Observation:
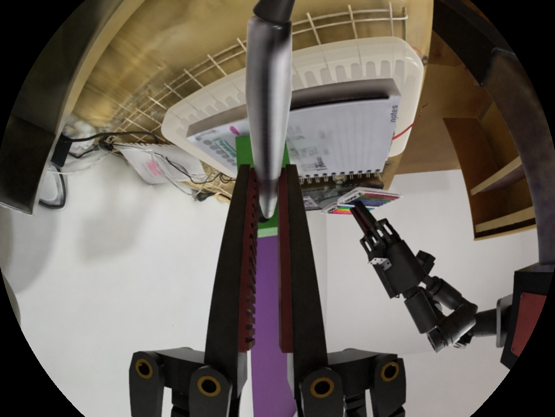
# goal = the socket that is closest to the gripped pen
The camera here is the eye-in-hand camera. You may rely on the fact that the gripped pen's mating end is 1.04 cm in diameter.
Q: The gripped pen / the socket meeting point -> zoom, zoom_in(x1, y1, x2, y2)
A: zoom_in(200, 160, 300, 260)
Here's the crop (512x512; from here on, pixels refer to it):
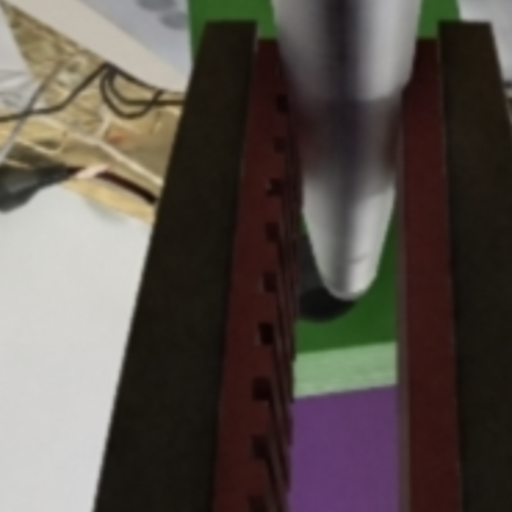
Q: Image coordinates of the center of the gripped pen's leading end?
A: (347, 276)
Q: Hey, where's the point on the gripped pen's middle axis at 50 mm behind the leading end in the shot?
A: (346, 162)
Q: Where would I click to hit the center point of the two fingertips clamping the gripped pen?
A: (348, 136)
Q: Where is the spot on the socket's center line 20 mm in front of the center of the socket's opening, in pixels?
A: (314, 246)
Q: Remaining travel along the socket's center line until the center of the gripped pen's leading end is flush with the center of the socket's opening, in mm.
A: Can't tell exactly from nearly end-on: probably 2 to 19 mm. A look from the side would settle it.
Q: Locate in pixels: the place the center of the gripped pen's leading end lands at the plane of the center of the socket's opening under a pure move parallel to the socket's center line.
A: (347, 287)
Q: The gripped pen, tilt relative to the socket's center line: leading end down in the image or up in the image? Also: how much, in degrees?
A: Down, 1°
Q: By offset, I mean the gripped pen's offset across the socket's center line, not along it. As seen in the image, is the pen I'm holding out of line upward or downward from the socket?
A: downward
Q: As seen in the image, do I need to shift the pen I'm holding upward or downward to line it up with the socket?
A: upward
